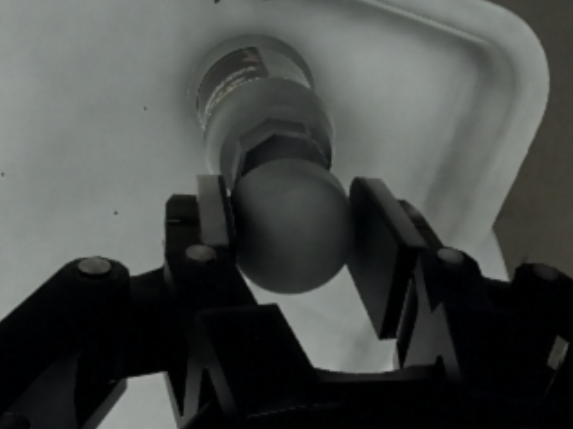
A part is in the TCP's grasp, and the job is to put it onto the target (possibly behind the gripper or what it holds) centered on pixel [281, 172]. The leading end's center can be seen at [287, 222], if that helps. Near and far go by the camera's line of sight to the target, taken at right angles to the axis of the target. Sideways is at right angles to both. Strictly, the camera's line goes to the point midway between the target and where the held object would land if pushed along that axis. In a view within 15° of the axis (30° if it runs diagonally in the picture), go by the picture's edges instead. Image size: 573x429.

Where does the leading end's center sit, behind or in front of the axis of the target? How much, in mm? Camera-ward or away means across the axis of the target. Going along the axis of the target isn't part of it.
3 mm behind
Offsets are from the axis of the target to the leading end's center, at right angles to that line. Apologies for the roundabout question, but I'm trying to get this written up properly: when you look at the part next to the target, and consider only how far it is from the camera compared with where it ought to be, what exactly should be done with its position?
Move it closer to the camera
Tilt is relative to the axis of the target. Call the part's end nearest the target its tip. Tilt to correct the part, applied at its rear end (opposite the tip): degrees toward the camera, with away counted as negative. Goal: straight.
-7°
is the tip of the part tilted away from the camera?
yes
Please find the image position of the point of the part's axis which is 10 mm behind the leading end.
[294, 237]
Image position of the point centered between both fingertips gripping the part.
[283, 215]
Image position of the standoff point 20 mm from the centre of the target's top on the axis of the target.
[293, 206]
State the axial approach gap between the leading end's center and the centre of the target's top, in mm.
22
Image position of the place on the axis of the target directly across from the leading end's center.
[294, 209]
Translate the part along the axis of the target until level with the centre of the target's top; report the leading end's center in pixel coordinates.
[274, 184]
